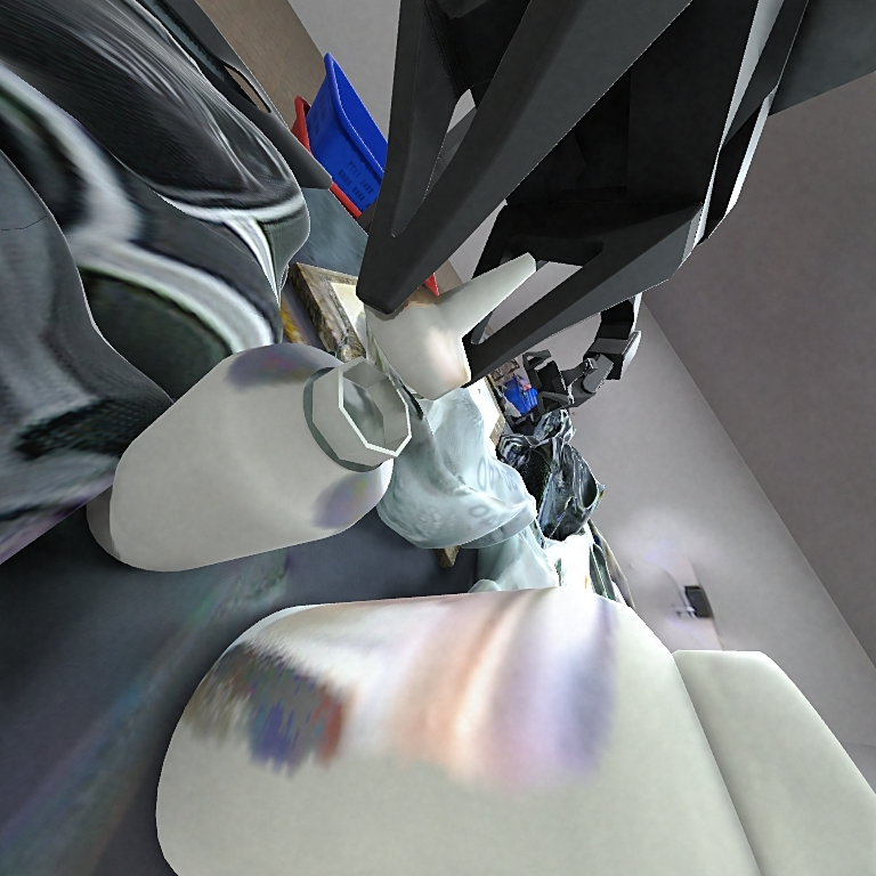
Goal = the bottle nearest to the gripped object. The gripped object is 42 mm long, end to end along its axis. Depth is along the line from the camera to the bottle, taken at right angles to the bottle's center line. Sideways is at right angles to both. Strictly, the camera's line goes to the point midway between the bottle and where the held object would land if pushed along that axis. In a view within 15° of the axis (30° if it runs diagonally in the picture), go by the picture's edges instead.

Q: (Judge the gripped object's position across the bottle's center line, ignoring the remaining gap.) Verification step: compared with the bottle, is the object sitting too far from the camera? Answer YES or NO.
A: YES

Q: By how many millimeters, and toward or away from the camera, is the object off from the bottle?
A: 13.1 mm away from the camera.

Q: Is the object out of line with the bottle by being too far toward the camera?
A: No

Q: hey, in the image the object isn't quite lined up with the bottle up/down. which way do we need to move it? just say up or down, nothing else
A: down

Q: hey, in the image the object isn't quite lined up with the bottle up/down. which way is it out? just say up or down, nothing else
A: up

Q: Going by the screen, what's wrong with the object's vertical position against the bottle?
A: It's high

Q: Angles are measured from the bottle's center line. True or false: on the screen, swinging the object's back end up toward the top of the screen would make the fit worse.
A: True

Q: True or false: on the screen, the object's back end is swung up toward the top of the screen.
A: True

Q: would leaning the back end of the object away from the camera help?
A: no

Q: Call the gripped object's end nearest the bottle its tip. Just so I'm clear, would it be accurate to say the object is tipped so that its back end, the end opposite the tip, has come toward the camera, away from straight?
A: No
